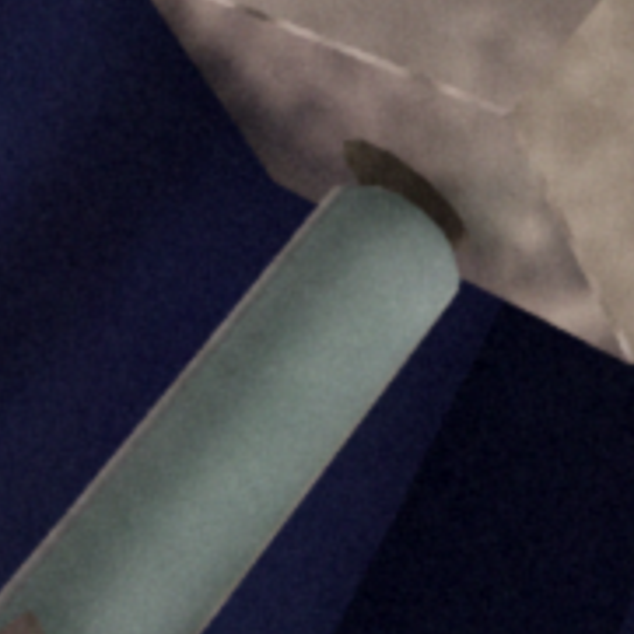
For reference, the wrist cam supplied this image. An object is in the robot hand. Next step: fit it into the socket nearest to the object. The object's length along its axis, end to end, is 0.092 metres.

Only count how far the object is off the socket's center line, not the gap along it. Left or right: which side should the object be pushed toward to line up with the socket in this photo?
left
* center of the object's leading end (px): (409, 222)
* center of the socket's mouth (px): (405, 195)
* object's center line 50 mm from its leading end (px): (114, 592)
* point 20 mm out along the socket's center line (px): (294, 329)
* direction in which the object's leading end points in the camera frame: [0.62, -0.68, 0.39]
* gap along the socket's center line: 2.3 mm
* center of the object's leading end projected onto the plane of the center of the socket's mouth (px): (422, 206)
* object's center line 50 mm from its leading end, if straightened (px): (109, 587)
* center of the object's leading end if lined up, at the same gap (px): (393, 210)
